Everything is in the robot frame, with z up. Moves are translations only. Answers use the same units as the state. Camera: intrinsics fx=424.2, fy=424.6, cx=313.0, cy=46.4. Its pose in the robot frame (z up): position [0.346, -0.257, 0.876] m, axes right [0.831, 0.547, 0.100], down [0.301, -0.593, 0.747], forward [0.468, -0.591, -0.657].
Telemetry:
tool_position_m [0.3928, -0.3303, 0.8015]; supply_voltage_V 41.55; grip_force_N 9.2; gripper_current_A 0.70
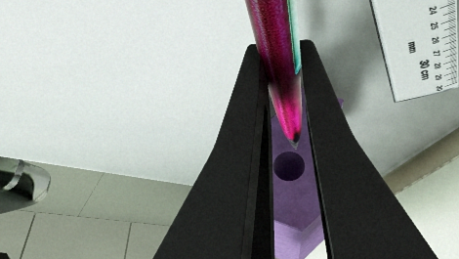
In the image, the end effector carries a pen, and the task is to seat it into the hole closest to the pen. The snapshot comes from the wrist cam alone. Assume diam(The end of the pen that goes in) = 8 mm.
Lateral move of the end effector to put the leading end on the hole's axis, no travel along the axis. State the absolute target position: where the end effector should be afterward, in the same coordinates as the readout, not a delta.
[0.3902, -0.3318, 0.8059]
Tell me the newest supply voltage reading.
41.55 V
